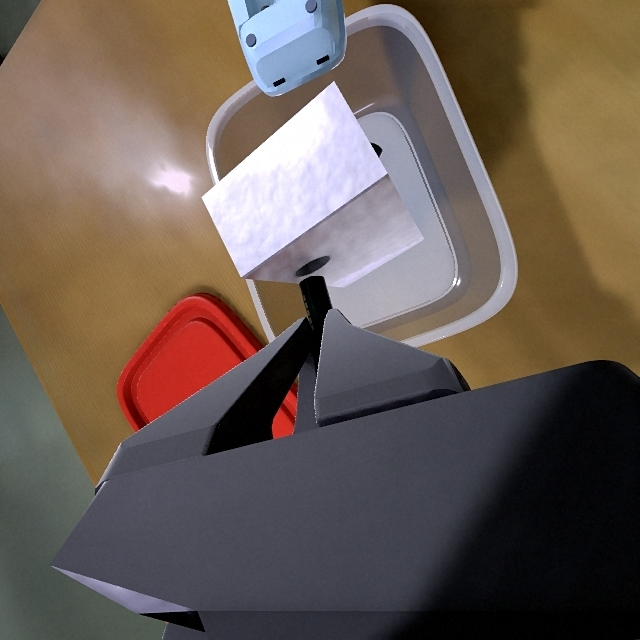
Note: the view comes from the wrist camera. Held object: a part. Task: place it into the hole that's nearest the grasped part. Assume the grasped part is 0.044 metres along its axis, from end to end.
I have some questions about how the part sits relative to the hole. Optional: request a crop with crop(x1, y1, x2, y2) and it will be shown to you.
crop(270, 240, 370, 340)
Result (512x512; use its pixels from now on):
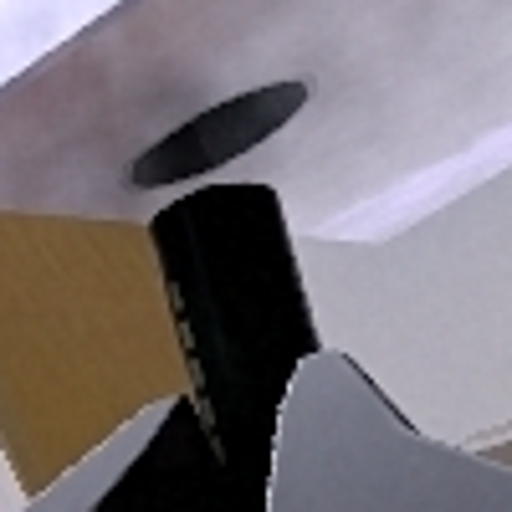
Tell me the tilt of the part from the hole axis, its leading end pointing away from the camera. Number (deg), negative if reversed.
5.5
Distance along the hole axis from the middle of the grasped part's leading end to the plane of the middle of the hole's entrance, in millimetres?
3.3 mm
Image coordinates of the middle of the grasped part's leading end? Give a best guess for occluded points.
(207, 192)
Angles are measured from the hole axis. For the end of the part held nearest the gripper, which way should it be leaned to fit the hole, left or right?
right
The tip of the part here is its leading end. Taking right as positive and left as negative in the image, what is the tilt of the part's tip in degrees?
11.2°
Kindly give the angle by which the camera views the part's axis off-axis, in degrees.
70.8 degrees
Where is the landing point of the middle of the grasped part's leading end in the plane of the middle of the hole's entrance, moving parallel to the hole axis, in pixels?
(188, 155)
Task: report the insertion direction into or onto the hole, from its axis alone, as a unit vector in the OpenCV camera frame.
[-0.46, -0.88, 0.13]
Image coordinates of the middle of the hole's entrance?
(218, 137)
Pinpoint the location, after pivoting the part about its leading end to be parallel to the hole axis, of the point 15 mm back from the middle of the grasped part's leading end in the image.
(298, 365)
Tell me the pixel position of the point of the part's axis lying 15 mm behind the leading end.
(260, 377)
